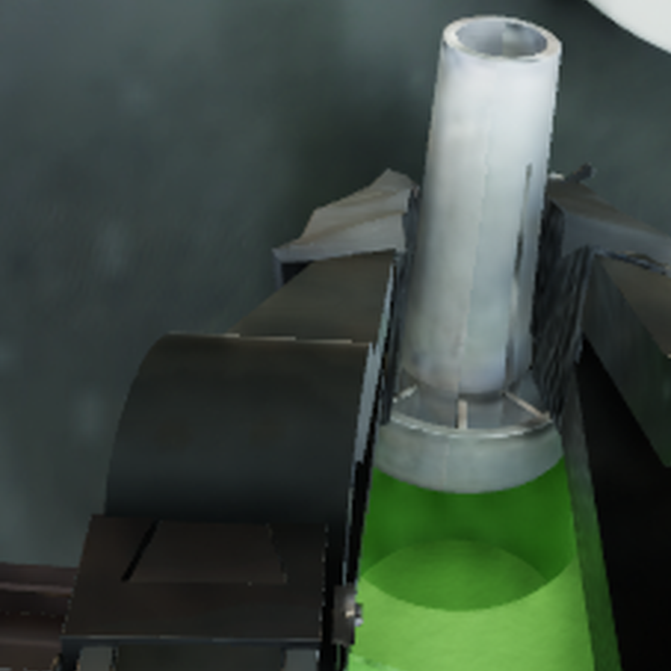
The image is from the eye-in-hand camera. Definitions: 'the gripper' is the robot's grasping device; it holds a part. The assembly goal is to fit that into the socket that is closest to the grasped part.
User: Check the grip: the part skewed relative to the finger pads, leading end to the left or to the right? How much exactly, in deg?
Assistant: 1 degree right
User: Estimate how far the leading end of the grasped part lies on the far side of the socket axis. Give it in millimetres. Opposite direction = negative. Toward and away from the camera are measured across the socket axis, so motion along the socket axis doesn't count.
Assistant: 10
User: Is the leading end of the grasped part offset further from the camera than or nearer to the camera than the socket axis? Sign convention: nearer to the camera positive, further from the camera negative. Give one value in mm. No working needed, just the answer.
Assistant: -10
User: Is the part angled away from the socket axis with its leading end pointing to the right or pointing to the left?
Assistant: Left
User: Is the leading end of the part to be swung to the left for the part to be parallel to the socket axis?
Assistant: No
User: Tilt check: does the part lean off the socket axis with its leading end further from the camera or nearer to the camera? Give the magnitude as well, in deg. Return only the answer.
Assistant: 12 degrees nearer
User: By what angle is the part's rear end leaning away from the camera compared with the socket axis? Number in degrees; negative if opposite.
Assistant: 12
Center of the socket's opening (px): (458, 495)
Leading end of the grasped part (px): (455, 420)
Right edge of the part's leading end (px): (572, 430)
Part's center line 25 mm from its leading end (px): (474, 262)
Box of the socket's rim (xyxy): [325, 395, 591, 610]
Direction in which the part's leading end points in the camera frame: [-0.12, 0.87, 0.48]
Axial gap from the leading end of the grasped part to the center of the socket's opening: 3 mm
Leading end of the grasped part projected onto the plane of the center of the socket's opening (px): (454, 436)
